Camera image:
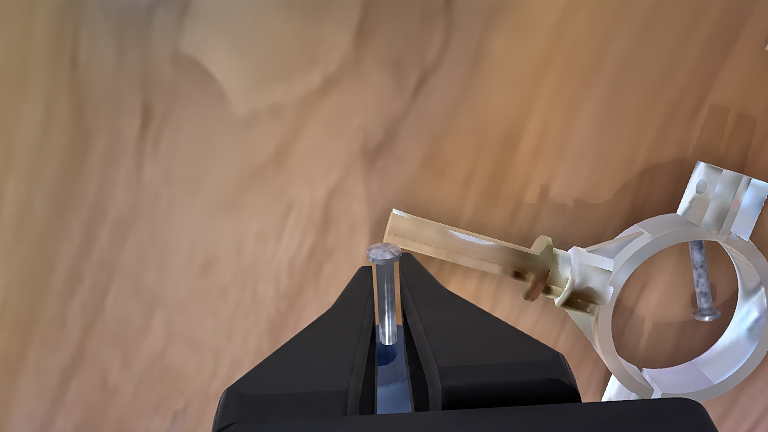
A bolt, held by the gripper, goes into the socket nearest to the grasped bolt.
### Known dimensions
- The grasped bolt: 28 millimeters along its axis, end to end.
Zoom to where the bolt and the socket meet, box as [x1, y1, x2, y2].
[280, 222, 490, 432]
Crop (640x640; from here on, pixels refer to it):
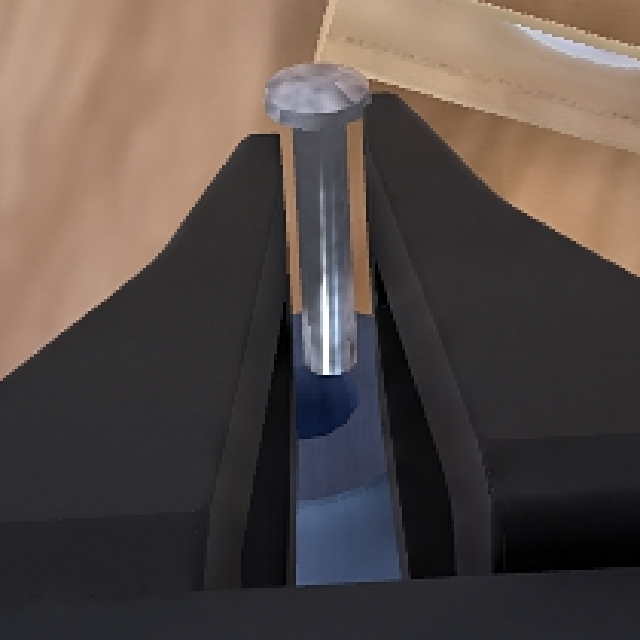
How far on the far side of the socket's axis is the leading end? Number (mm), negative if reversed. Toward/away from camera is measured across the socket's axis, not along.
-3.9
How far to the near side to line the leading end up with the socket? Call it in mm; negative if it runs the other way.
-3.9
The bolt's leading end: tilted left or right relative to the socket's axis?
left
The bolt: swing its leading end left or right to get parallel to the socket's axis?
right
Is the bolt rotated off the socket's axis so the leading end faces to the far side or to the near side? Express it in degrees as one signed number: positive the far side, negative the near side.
-8
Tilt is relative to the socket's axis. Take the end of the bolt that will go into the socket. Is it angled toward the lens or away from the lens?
Toward the lens
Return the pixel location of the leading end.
(330, 358)
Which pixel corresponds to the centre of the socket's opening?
(309, 400)
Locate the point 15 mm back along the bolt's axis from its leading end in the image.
(323, 210)
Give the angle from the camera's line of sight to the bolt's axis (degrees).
53
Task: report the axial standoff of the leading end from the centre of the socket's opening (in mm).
8.5
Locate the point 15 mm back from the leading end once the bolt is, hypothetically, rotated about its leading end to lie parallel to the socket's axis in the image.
(299, 231)
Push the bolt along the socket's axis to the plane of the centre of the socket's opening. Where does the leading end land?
(346, 425)
